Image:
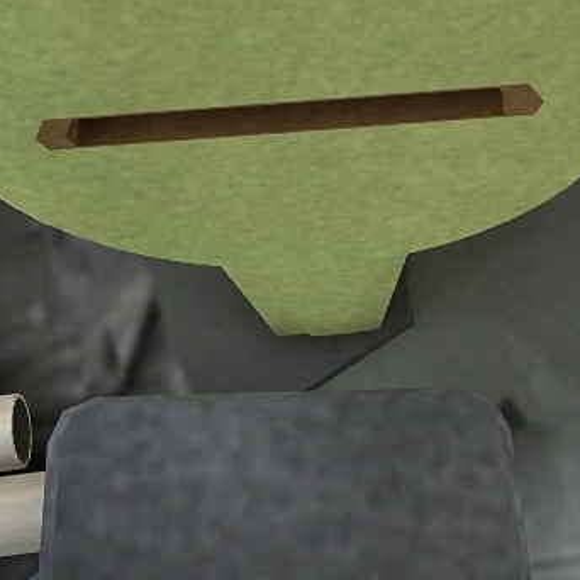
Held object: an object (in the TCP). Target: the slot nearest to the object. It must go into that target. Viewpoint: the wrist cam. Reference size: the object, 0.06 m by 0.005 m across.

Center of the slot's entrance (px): [286, 117]
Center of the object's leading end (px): [279, 391]
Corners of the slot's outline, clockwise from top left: [59, 120], [514, 86], [512, 114], [71, 146]
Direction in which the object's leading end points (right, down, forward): [-0.04, -0.81, 0.58]
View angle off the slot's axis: 58 degrees
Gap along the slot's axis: 33 mm
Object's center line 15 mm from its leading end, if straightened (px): [282, 507]
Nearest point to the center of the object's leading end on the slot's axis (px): [292, 348]
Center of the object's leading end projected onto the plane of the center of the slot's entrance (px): [275, 171]
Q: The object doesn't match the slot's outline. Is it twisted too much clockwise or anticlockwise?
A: clockwise
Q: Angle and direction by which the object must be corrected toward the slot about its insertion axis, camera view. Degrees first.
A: 8° counterclockwise
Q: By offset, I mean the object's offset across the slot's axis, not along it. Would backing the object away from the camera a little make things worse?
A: Yes
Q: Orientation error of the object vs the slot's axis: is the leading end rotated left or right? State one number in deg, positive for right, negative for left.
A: -1
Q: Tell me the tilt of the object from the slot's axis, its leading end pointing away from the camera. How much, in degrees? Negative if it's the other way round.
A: 0
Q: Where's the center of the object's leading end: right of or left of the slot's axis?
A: Left
